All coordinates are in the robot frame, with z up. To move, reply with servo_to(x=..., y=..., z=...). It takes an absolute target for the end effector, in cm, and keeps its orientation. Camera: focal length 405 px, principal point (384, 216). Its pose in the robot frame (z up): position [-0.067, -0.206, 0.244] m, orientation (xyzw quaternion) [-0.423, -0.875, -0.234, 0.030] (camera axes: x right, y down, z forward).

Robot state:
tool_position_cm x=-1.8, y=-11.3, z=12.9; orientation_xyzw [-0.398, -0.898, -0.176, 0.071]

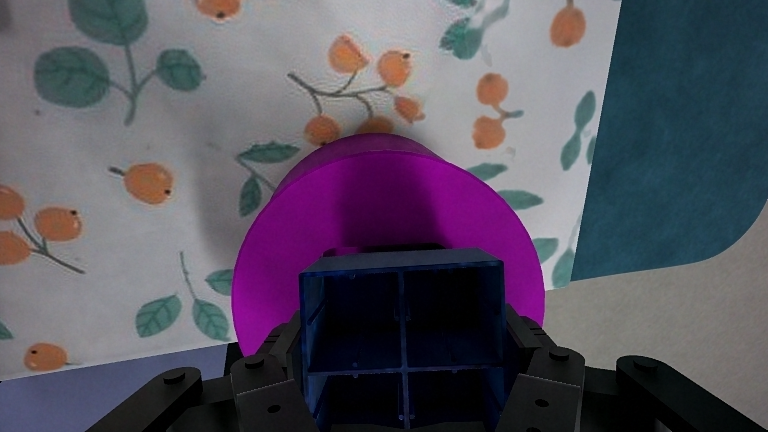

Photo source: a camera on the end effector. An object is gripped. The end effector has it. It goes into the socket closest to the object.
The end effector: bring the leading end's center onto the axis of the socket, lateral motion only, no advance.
servo_to(x=-1.4, y=-11.8, z=12.7)

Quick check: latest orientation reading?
[-0.398, -0.898, -0.176, 0.071]
